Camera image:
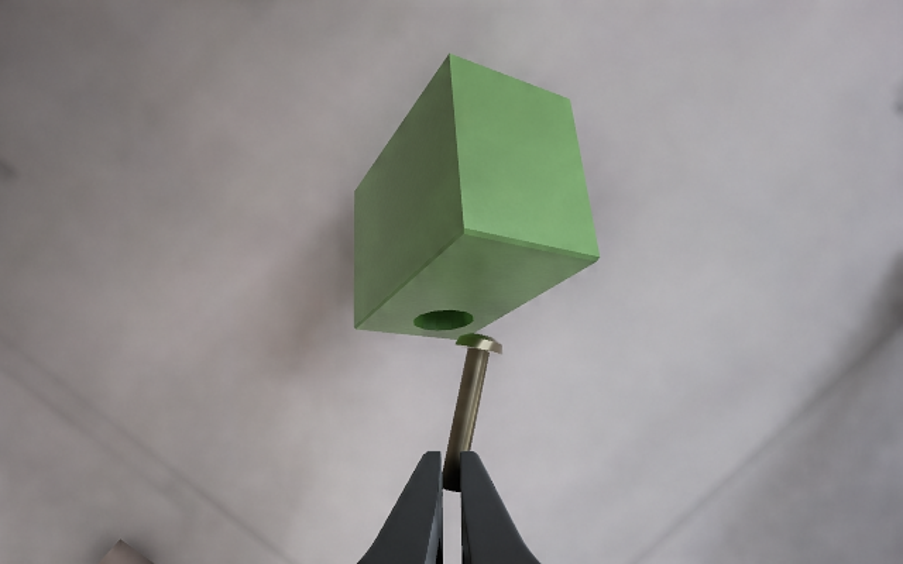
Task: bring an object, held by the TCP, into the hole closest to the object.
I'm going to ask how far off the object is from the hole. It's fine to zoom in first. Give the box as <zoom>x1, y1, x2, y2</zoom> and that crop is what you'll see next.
<zoom>270, 190, 600, 520</zoom>
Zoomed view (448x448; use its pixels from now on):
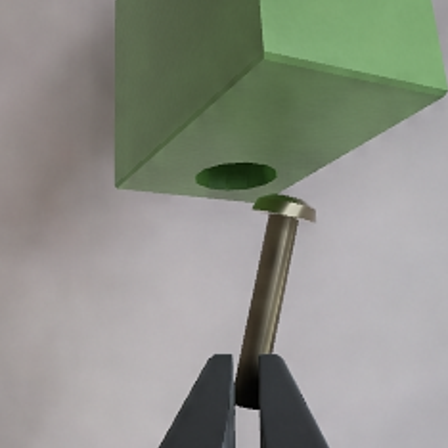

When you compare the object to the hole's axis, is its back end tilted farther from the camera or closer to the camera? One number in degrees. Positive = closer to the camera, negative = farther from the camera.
-13

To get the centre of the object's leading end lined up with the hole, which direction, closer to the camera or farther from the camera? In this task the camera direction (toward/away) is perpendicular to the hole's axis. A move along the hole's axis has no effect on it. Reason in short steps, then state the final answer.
Leading end at [287, 197], hole at [236, 177]
Gap along the axis ≈ 4.8 mm
Pushed straight in, it lands at [285, 167]
Its miss has a component of 5.5 px closer to the camera
Scale that way ≈ 2.12 px/mm
Offset = 5.5 / 2.12 = 2.6 mm
Answer: Farther

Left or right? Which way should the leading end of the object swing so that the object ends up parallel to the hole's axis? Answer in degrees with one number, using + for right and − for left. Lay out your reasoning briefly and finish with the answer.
Leading end at [287, 197]
30 mm back along its center line: [247, 398]
If it were straight, that would be at [306, 405]
The difference has a component of 58.5 px left
At about 7.04 px/mm, that's 58.5 / 7.04 = 8.3 mm
Its back end leans asin(8.3 / 30) = 16° that way, so its leading end points right
Answer: -16
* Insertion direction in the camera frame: [-0.06, -0.92, 0.39]
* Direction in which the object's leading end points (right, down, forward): [0.21, -0.96, 0.17]
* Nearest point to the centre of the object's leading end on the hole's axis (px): [238, 206]
